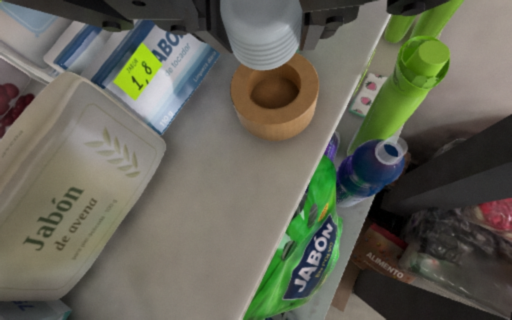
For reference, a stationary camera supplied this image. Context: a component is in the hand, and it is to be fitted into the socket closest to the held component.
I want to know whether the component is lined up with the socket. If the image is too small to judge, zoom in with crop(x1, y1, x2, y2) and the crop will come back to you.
crop(180, 0, 380, 200)
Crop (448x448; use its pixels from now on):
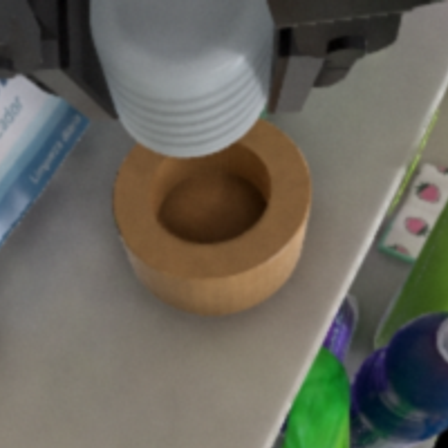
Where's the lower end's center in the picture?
(190, 82)
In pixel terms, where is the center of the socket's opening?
(209, 189)
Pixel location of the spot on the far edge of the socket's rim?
(203, 139)
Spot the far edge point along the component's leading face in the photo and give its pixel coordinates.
(182, 10)
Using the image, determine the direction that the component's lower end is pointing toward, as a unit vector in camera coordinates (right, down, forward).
[0.13, 0.11, 0.99]
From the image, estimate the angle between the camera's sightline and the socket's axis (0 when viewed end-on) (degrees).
35 degrees
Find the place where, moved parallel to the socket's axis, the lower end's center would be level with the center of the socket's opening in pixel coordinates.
(203, 194)
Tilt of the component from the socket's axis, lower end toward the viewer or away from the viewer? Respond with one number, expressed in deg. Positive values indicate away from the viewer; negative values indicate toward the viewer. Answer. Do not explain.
+12
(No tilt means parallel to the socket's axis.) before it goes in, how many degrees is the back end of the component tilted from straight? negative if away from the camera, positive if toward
+12°
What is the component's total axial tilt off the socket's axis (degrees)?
12 degrees
